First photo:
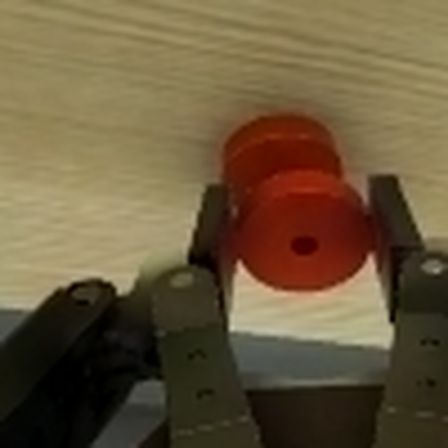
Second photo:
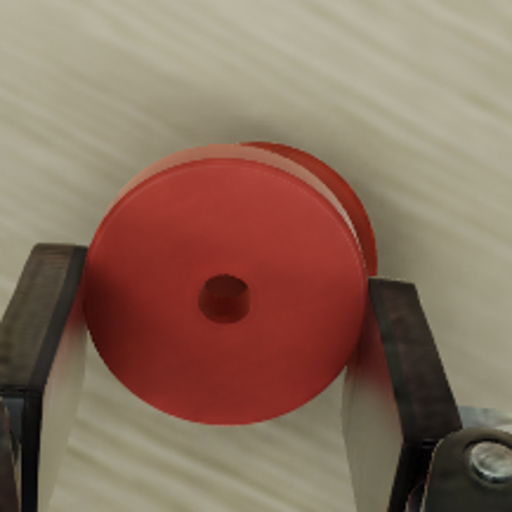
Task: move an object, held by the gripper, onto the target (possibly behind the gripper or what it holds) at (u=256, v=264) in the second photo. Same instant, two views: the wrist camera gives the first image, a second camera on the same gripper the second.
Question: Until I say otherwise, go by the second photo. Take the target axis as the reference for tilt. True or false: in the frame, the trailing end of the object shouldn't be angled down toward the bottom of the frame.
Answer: True
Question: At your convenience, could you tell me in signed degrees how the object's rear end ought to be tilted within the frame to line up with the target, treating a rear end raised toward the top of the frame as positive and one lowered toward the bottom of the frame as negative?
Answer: +12°
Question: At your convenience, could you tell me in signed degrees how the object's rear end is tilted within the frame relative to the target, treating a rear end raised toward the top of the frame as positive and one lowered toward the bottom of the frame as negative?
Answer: -12°
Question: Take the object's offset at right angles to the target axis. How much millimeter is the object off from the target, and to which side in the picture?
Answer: 4 mm to the left
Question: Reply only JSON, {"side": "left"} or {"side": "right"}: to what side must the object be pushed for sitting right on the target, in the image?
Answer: {"side": "right"}
